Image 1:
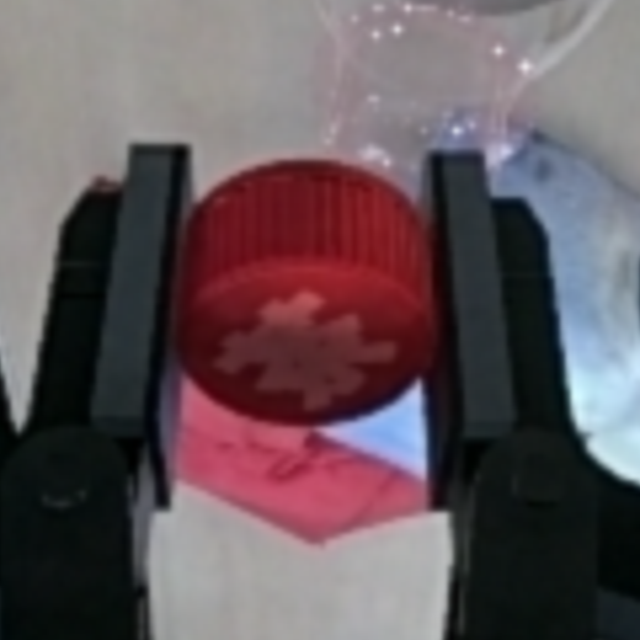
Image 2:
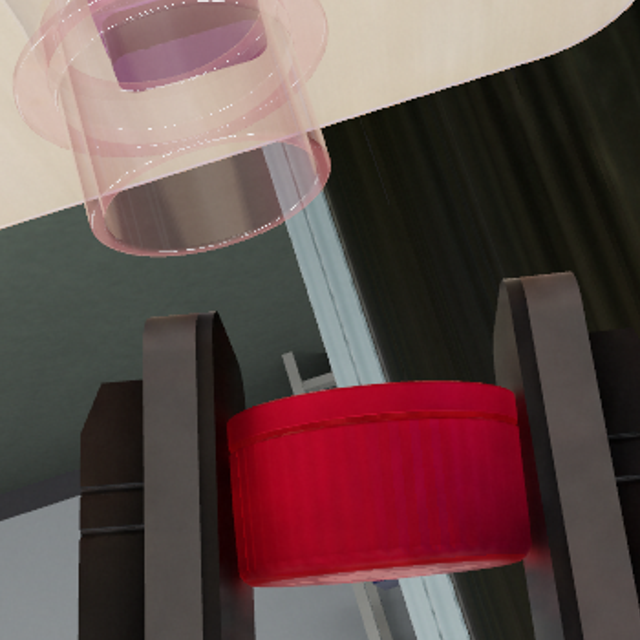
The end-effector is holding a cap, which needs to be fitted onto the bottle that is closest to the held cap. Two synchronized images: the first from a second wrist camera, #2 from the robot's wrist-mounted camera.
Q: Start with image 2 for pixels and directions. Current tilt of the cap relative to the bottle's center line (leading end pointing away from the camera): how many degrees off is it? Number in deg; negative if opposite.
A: -3

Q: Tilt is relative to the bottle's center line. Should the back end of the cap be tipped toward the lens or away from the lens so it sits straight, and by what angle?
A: Toward the lens, 3°

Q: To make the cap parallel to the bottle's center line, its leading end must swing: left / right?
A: Left

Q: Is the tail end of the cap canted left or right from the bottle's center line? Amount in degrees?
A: Left, 12 degrees

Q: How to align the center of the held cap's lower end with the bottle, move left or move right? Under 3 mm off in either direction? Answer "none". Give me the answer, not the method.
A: Left

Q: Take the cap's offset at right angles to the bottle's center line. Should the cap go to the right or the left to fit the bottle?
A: It should go to the left.

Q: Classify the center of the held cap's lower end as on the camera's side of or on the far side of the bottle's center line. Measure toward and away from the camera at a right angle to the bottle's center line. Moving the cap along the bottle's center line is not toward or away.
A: Far side

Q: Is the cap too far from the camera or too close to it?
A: Too far from the camera, by 7 mm.

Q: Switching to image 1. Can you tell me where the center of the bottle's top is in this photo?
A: [406, 165]

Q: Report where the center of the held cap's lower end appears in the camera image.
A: [306, 249]

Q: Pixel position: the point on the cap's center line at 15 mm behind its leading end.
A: [305, 346]

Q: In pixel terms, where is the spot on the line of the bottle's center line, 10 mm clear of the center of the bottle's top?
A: [394, 218]

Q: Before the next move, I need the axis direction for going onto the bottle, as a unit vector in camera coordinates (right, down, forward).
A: [0.17, -0.68, 0.72]

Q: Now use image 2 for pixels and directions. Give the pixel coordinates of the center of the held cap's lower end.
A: [370, 413]

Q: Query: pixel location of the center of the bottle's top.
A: [213, 200]

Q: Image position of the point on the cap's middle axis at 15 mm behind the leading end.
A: [385, 562]

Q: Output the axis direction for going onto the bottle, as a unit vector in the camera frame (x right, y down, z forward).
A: [-0.29, -0.92, 0.25]

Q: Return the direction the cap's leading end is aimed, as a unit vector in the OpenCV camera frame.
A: [-0.09, -0.98, 0.20]

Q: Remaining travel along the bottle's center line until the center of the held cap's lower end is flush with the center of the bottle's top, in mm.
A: 24 mm

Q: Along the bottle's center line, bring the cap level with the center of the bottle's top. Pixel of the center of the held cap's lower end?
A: [303, 203]

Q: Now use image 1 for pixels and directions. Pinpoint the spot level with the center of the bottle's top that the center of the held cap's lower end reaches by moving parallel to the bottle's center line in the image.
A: [345, 116]

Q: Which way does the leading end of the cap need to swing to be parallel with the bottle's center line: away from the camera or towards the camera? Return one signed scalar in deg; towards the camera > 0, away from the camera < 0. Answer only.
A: 4

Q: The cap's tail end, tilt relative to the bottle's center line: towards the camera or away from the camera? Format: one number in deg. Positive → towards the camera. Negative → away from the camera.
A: 4
